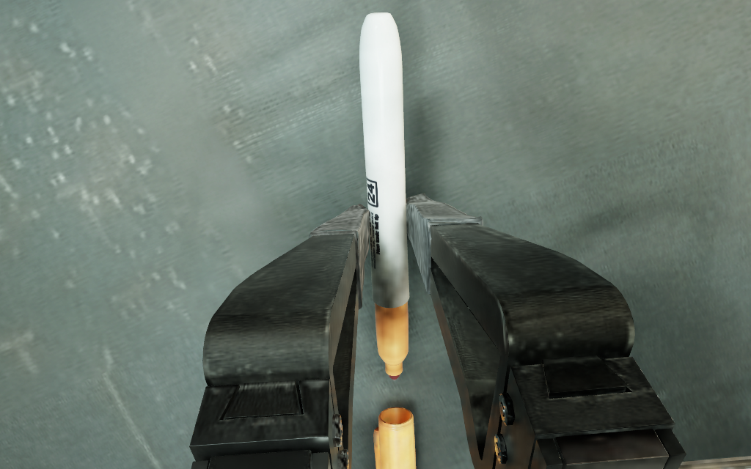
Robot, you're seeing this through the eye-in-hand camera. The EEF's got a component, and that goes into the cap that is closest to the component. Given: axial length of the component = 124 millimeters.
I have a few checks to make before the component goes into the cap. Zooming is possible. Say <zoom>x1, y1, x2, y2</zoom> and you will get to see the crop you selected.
<zoom>320, 280, 480, 440</zoom>
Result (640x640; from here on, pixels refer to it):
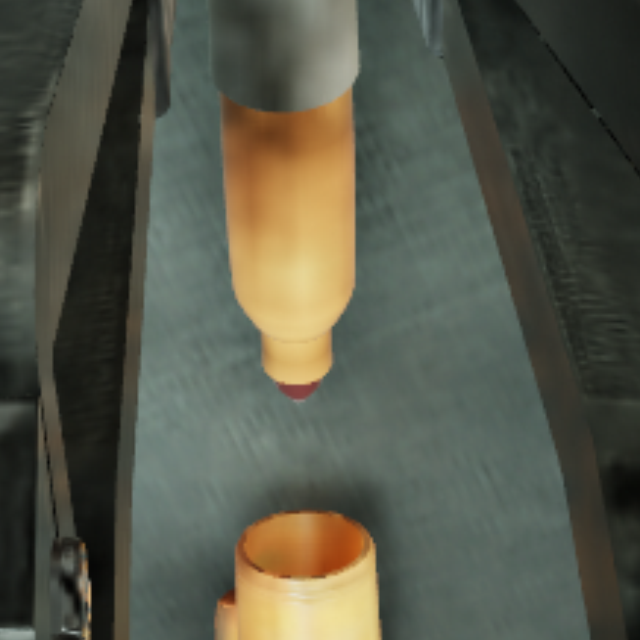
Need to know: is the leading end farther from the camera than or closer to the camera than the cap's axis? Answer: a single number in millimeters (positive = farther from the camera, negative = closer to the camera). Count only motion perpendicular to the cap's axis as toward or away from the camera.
-0.2
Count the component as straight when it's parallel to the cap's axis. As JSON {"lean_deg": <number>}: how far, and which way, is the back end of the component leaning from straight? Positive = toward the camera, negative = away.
{"lean_deg": 18.3}
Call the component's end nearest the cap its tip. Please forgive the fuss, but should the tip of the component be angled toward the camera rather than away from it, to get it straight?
Yes
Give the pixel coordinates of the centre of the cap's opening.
(304, 543)
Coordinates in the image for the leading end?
(298, 399)
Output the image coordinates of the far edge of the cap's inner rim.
(302, 512)
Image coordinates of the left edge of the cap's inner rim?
(244, 546)
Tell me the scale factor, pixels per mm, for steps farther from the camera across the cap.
5.6
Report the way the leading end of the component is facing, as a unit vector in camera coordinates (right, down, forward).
[0.05, 0.89, 0.46]
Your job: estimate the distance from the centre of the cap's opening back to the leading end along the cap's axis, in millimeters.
14.5 mm
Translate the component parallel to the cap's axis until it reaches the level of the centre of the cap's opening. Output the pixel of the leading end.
(306, 545)
